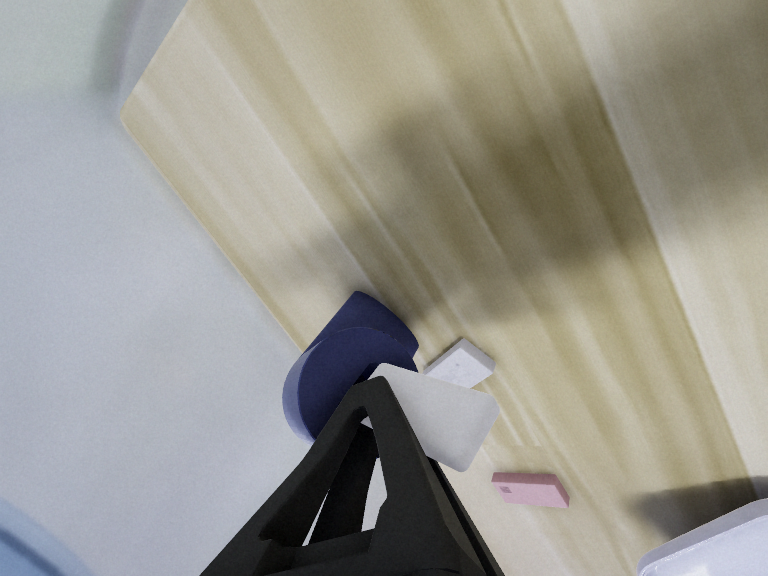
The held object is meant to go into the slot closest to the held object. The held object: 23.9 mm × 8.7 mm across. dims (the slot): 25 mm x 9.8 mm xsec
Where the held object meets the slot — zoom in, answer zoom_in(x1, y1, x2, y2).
zoom_in(290, 300, 500, 510)
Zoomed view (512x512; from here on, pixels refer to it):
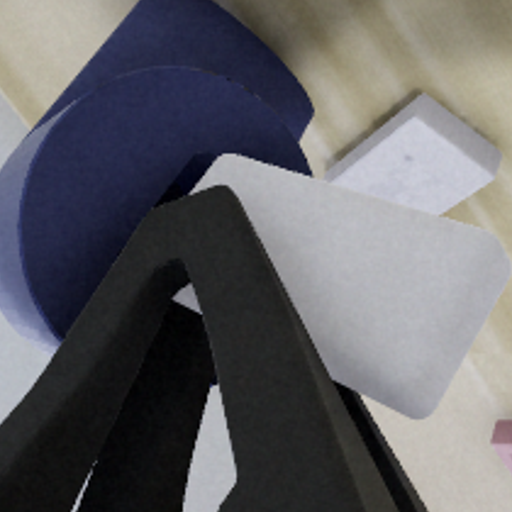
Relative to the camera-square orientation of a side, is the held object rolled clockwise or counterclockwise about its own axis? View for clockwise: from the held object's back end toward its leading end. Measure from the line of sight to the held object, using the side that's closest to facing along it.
Clockwise
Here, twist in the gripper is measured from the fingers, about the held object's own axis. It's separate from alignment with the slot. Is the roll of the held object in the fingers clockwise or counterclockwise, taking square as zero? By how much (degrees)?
Clockwise, 0.9°
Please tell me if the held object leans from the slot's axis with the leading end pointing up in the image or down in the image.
Up
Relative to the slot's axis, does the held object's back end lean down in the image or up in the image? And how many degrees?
Down, 19.6°
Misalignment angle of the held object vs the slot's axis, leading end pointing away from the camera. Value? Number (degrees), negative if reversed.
-19.9
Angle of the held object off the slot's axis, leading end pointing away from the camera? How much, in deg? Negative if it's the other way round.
-19.9
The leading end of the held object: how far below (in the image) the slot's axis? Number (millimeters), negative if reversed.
0
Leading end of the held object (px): [189, 218]
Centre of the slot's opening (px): [179, 222]
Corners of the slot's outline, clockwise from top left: [202, 144], [244, 182], [154, 305], [108, 264]
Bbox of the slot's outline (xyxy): [108, 144, 244, 305]
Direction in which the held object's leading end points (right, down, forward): [-0.66, -0.06, 0.75]
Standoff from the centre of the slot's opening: 6 mm
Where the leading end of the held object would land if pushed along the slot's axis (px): [176, 220]
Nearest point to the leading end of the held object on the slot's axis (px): [191, 220]
